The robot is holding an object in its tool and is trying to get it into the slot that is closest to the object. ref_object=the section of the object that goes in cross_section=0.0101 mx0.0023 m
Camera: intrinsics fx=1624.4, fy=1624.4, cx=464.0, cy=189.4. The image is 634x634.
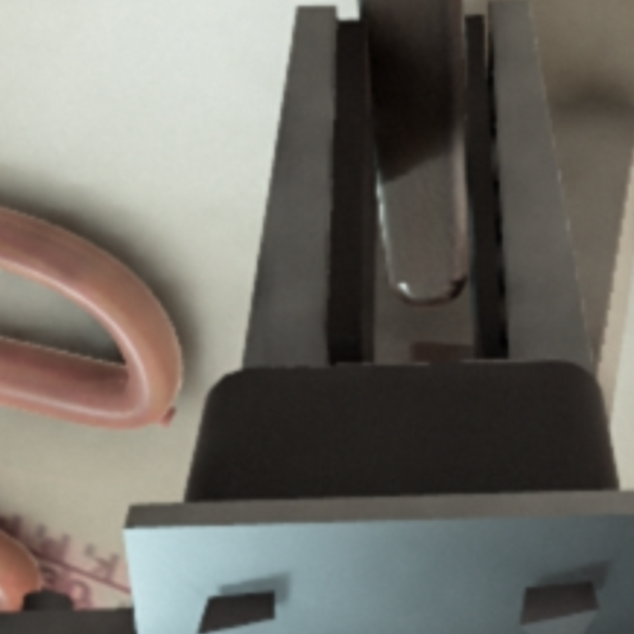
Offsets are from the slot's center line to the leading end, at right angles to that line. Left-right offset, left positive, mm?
2.9 mm

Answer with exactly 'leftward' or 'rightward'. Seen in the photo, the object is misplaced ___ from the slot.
leftward

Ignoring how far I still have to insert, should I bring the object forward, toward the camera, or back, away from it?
I should bring it forward.

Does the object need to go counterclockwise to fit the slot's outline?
No

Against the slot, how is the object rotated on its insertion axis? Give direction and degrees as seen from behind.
Anticlockwise 12.1°
